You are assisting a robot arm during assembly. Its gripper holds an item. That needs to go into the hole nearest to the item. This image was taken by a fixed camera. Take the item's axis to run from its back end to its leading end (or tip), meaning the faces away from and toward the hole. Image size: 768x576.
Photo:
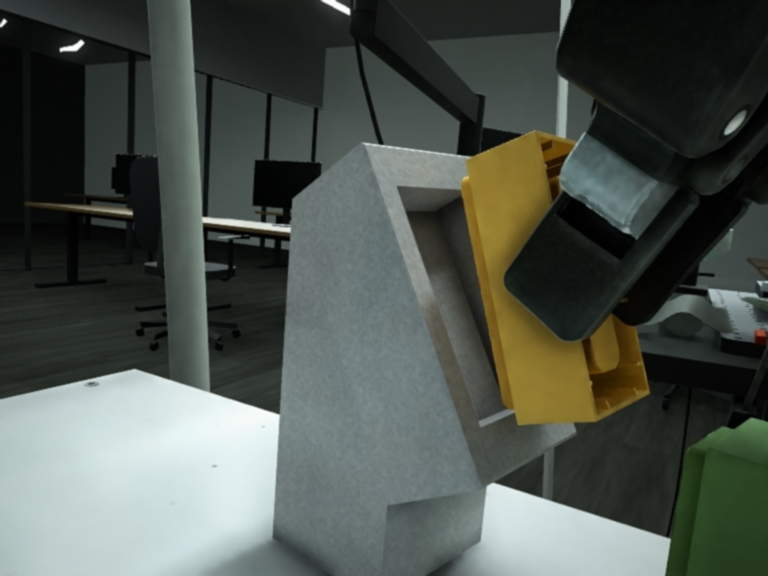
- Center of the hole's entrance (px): (474,295)
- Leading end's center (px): (509,289)
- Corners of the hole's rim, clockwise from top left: (396,185), (469,190), (546,398), (480,427)
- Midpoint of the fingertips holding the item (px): (572,305)
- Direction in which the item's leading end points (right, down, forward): [-0.71, 0.19, 0.68]
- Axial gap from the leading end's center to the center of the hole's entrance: 10 mm
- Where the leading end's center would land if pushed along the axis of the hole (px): (480,301)
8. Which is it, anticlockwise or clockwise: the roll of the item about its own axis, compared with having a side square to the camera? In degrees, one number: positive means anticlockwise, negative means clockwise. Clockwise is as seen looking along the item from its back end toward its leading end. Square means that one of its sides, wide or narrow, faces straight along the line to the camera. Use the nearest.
-3
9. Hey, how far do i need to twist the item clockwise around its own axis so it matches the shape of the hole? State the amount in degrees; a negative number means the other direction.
-1
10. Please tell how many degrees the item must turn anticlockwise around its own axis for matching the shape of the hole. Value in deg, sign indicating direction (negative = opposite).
1
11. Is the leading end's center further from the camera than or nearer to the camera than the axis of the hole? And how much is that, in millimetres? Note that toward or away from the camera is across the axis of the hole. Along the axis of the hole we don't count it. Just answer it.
2 mm further
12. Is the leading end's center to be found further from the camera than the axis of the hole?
Yes
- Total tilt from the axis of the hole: 10 deg
